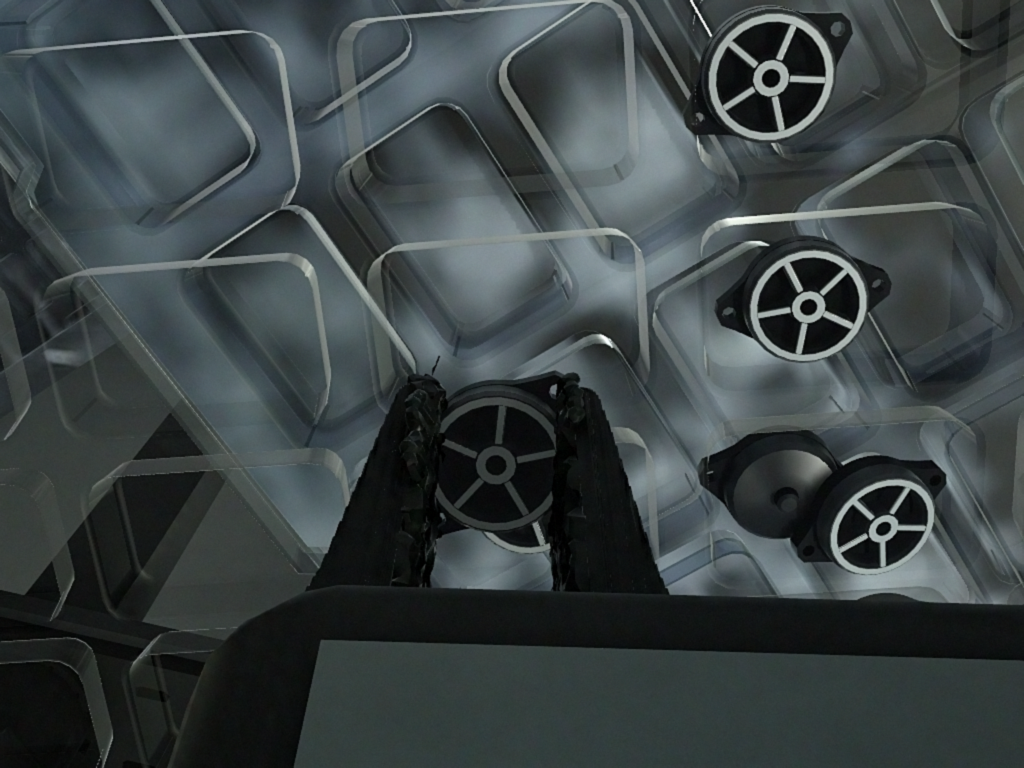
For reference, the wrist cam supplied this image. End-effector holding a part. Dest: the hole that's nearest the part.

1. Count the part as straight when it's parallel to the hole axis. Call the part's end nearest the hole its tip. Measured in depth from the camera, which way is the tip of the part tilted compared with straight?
Away from the camera
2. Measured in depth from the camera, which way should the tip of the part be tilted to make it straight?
Toward the camera
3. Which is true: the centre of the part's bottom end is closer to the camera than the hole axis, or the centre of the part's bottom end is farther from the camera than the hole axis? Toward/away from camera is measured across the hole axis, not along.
Farther
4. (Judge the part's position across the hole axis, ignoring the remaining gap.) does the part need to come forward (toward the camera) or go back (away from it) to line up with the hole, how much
forward, 7.6 mm
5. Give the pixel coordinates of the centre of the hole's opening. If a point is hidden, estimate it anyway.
x=509, y=328
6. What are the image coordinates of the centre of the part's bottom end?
x=497, y=450
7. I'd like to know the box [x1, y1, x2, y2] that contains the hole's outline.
[359, 231, 653, 420]
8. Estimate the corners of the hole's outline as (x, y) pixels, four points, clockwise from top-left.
x=359, y=253, x=645, y=231, x=653, y=401, x=381, y=420
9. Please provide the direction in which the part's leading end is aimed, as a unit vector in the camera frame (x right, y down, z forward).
[0.02, -0.22, 0.98]
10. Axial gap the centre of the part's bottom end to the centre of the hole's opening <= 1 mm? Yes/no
No
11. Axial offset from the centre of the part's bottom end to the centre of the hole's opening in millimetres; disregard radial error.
28.2 mm
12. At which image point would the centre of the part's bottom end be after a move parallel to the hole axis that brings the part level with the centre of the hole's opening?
x=504, y=376
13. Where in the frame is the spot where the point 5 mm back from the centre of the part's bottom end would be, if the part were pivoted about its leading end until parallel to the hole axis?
x=495, y=466
